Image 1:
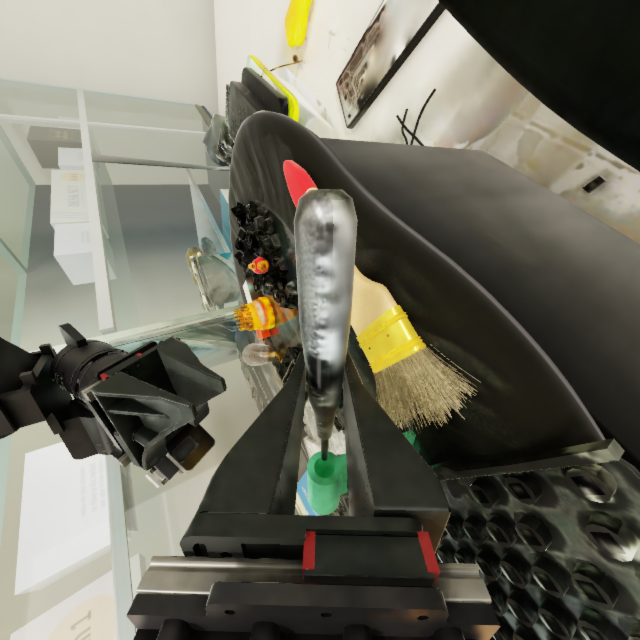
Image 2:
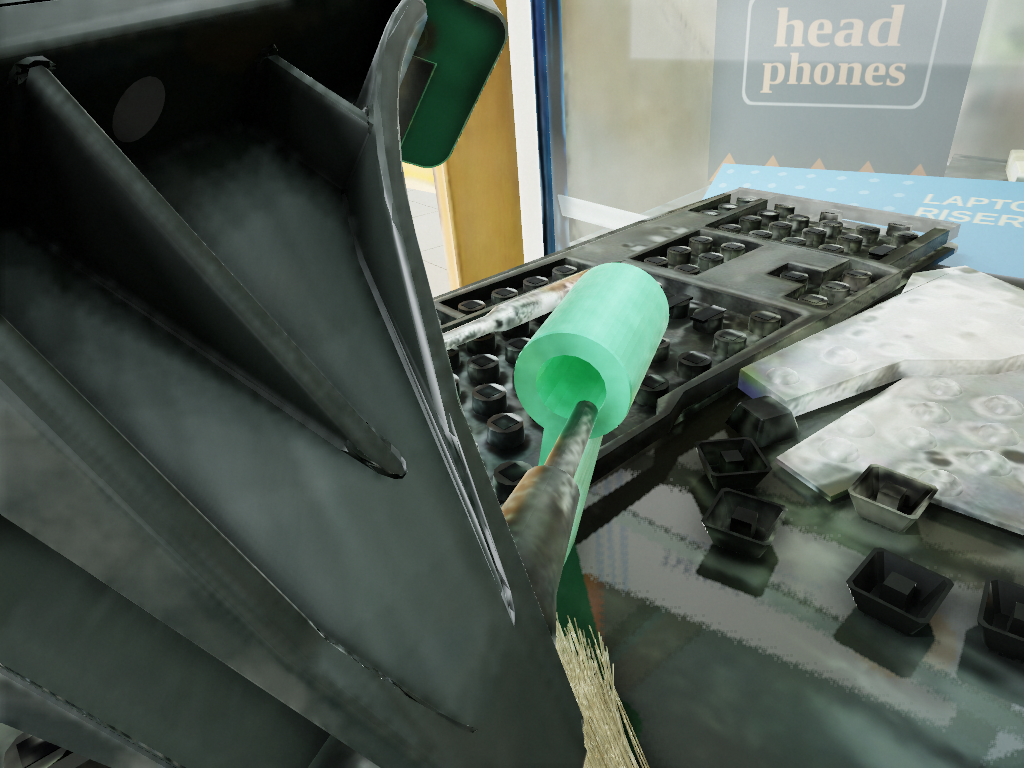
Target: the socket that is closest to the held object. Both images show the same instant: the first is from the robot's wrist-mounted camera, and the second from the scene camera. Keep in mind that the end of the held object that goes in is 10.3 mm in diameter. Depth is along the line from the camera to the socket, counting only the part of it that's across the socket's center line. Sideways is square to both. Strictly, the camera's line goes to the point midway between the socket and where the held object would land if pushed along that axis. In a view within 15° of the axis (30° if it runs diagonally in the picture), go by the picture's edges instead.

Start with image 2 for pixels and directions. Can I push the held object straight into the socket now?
No. Tilt the held object's tail end 3 degrees left, pivoting on its leading end. Move the held object 4 mm left. Then push it straight in.
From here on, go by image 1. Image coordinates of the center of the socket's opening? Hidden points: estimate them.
(324, 467)
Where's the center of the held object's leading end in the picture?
(324, 457)
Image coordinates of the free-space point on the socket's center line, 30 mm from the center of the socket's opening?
(325, 437)
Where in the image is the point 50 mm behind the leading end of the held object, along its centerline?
(324, 399)
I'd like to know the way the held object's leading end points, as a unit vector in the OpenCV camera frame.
[0.01, 0.89, 0.46]
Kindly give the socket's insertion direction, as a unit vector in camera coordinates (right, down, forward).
[0.00, 0.87, 0.50]
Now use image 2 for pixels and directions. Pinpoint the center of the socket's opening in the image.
(570, 388)
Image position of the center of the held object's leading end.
(586, 410)
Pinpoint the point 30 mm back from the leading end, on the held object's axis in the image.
(537, 519)
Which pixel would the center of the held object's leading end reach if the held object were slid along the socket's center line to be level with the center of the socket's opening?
(590, 403)
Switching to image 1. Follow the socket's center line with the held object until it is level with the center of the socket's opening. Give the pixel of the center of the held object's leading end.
(324, 460)
